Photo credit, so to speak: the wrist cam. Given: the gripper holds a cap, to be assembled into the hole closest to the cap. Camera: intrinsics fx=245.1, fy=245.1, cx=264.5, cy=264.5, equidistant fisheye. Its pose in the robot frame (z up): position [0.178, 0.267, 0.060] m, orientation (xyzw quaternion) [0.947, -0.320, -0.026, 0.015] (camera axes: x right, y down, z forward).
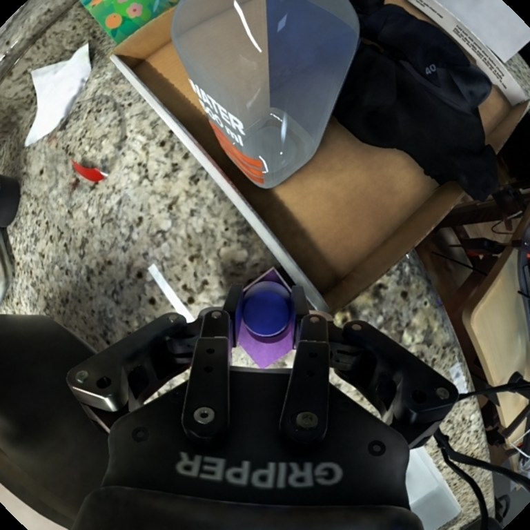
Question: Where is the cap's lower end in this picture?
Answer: (267, 305)

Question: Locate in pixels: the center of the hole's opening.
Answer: (268, 321)

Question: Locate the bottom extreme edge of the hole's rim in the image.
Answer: (268, 343)

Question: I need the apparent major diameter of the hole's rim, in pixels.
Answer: 48 px

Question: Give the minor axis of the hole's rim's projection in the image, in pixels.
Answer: 45 px

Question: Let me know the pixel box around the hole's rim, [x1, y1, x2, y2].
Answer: [244, 297, 293, 343]

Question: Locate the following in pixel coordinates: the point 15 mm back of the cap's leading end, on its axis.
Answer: (266, 311)

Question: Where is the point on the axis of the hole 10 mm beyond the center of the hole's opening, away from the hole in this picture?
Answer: (268, 325)

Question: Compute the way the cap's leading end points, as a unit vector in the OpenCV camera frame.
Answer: [0.04, -0.06, 1.00]

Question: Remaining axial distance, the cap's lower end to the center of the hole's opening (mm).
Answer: Can't tell exactly from this far: about 0 to 14 mm. A closer look would settle it.

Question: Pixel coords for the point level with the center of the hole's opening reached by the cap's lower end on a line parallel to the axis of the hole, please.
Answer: (267, 303)

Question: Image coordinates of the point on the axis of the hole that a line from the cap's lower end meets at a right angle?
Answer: (268, 324)

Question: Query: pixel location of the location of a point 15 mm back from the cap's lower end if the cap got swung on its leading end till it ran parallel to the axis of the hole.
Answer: (266, 311)

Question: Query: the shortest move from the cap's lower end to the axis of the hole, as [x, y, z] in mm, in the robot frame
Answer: [-6.9, -10.6, 0.0]

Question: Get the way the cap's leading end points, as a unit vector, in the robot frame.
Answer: [0.01, 0.01, -1.00]

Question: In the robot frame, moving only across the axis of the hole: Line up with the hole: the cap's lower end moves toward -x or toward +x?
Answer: -x

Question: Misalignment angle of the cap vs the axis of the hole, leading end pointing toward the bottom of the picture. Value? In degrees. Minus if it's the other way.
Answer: -1

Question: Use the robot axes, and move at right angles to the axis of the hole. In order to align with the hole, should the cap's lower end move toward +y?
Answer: no

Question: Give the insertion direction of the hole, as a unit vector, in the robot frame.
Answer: [0.00, 0.00, -1.00]

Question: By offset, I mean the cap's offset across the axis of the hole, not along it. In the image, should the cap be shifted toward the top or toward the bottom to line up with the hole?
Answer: Toward the bottom

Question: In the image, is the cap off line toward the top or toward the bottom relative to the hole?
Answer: Toward the top
